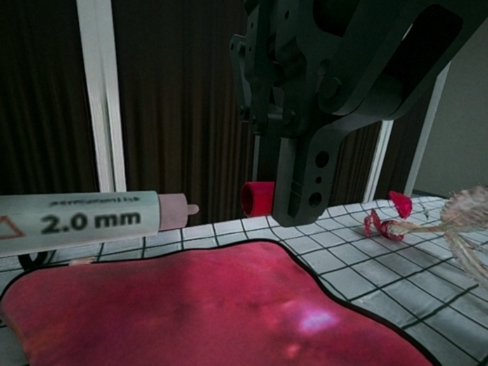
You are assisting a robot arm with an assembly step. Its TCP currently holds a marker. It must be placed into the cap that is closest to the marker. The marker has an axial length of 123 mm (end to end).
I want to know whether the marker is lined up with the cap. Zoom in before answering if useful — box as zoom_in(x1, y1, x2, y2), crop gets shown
zoom_in(40, 70, 290, 320)
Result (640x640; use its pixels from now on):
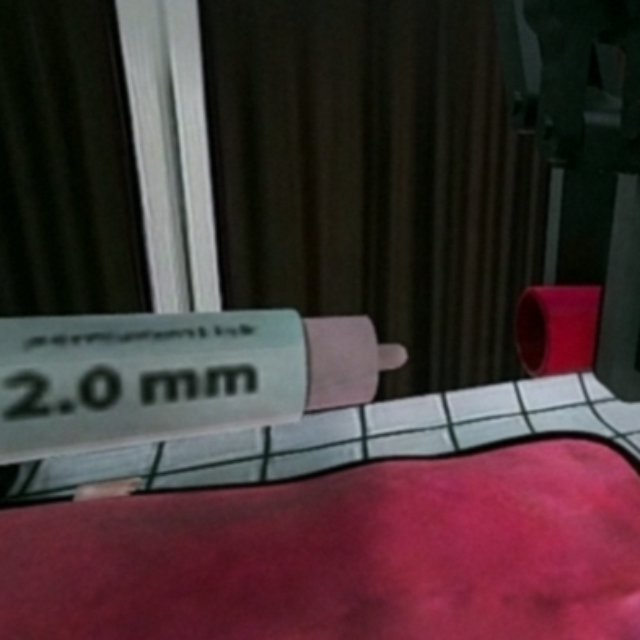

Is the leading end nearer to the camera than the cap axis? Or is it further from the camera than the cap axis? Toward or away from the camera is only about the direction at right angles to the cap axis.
Nearer

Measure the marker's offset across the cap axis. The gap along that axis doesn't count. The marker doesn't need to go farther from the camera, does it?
Yes, it does.
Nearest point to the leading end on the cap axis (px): (400, 342)
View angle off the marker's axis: 71°
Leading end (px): (406, 354)
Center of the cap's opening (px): (530, 332)

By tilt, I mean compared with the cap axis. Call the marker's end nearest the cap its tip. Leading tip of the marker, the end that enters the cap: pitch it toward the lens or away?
Toward the lens

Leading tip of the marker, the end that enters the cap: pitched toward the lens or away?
Away
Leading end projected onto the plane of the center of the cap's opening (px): (543, 343)

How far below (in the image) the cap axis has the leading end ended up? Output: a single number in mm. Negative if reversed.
+2.0

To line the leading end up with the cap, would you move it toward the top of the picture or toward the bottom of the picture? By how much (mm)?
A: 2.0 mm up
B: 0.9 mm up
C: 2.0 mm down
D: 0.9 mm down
A
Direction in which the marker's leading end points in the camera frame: [0.84, -0.01, 0.54]
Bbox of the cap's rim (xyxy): [516, 294, 546, 371]
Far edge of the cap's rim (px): (517, 333)
